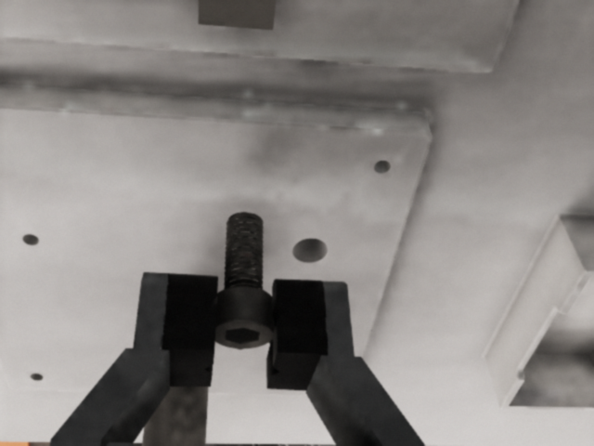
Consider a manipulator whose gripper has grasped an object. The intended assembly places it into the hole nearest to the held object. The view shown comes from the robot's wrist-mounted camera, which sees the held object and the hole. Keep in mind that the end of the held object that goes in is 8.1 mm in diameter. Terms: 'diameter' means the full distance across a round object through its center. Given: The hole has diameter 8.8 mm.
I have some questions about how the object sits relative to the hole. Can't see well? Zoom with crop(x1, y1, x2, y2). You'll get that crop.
crop(90, 50, 430, 390)
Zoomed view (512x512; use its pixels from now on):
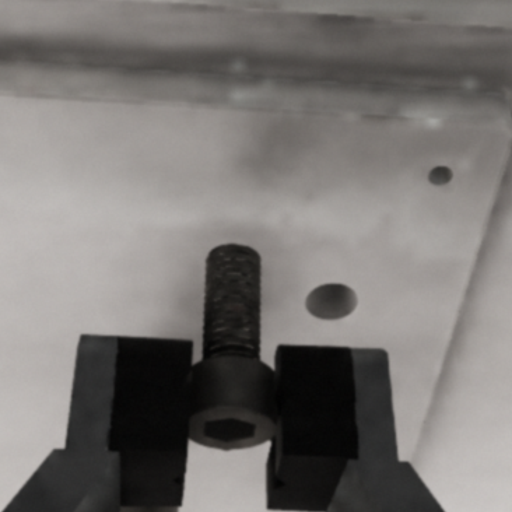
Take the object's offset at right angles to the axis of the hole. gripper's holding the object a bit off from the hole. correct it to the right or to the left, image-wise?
to the right
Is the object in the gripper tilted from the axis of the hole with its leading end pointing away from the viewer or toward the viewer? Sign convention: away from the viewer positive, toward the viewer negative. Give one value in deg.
-10.0
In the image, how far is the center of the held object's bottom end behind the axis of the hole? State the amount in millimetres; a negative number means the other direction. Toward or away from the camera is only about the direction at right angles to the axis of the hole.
-21.3
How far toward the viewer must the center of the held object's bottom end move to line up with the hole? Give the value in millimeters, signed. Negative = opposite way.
-21.3
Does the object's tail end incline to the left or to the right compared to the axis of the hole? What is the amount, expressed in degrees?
Left, 1.3°
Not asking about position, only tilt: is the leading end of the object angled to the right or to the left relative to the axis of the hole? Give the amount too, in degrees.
Right, 1.3°
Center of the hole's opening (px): (332, 302)
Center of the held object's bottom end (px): (233, 257)
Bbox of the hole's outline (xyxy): [306, 284, 357, 319]
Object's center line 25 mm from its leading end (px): (230, 408)
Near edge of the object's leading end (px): (231, 241)
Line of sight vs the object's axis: 54.3°
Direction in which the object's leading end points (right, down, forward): [-0.03, -0.81, 0.58]
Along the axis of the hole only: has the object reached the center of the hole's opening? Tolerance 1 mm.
No
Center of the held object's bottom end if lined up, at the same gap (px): (335, 346)
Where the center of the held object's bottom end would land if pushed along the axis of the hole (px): (233, 213)
